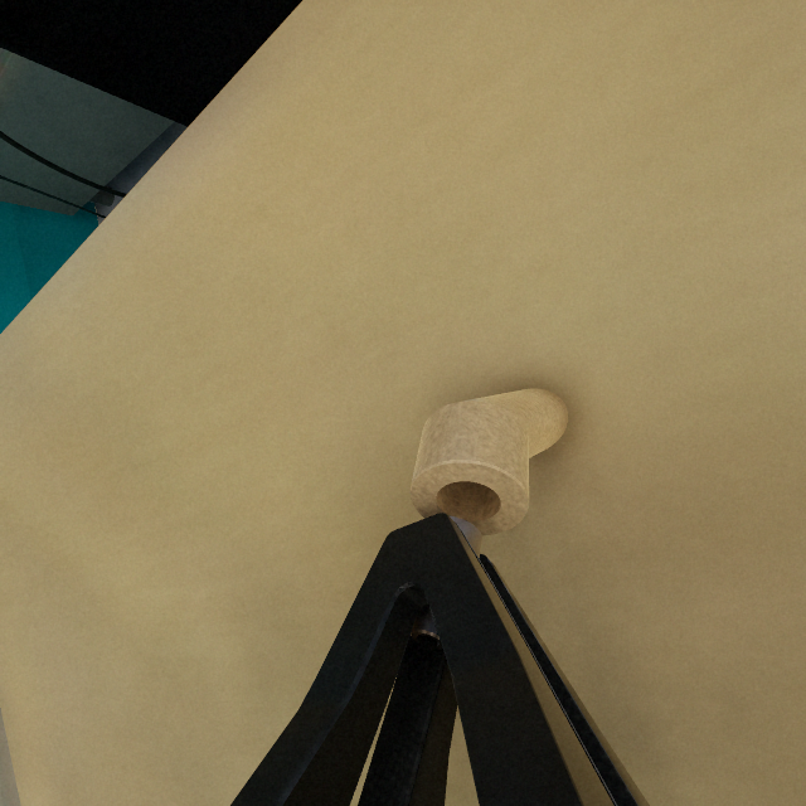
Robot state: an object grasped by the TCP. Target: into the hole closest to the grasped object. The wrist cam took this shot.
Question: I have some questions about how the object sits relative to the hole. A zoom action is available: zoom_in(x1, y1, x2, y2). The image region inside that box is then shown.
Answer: zoom_in(310, 440, 560, 690)
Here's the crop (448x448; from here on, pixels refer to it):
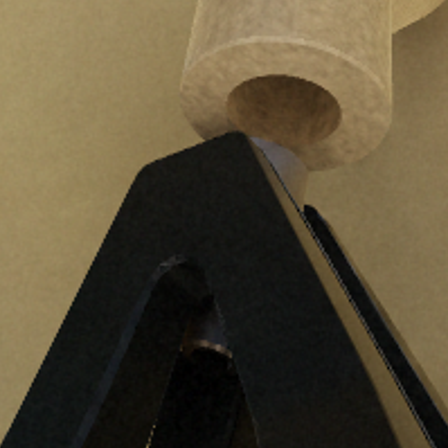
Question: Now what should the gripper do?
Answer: Tilt the object's tail end 6° to the right and 2° toward the viewer, pivoting on its leading end. Shift the object 2.0 mm to the right and 6.6 mm toward the viewer. Then push it straight in.
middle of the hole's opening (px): (282, 111)
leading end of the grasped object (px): (259, 161)
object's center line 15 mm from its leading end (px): (229, 281)
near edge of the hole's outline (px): (287, 74)
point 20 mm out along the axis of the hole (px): (265, 274)
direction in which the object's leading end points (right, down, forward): [0.28, -0.68, 0.68]
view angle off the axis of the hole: 53°
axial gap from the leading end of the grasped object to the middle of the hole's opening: 2.7 mm
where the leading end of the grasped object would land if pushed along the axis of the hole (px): (261, 142)
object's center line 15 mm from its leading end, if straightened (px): (244, 281)
